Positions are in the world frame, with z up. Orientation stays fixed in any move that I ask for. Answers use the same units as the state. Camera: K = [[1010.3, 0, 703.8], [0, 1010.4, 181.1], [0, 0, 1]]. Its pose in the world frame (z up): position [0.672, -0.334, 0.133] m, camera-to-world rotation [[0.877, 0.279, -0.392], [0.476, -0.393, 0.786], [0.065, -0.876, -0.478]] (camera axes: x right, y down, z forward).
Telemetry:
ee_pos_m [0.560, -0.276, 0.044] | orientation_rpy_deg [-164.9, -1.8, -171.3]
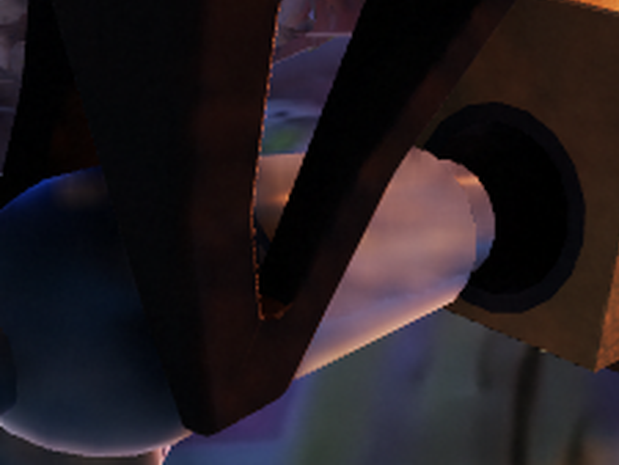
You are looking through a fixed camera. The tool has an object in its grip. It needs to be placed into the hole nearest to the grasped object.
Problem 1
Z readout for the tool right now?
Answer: 0.044
